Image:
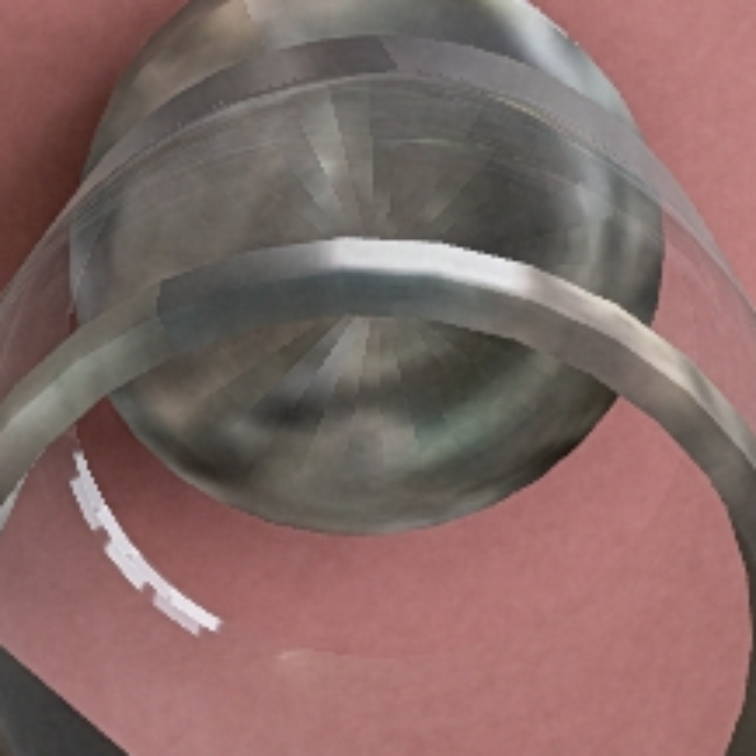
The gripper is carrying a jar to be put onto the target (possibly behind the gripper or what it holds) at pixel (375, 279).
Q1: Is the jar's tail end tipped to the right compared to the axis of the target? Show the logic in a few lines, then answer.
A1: Leading end at (383, 380)
50 mm back along its center line: (371, 611)
If it were straight, that would be at (440, 611)
The difference has a component of 66.0 px to the left
At about 12.58 px/mm, that's 66.0 / 12.58 = 5.2 mm
Its tail end leans asin(5.2 / 50) = 6° that way, so its leading end points to the right
Answer: No

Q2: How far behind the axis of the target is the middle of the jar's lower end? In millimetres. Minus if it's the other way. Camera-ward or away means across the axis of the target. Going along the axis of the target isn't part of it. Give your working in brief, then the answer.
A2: Leading end at (383, 380), target at (375, 279)
Gap along the axis ≈ 13.1 mm
Pushed straight on, it lands at (373, 339)
Its miss has a component of 56.9 px away from the viewer
Scale that way ≈ 8.2 px/mm
Offset = 56.9 / 8.2 = 6.9 mm
Answer: 6.9

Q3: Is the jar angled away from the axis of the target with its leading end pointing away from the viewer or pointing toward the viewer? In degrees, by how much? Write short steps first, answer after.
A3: If it were straight, the jar would be seen about 22° from end-on
It's seen about 21° from end-on
Its tail end leans 22 - 21 = 1° toward the viewer, so its leading end points away from the viewer
Answer: Away, 1 degree

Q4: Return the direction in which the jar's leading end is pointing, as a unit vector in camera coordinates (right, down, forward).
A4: [-0.01, -0.32, 0.95]
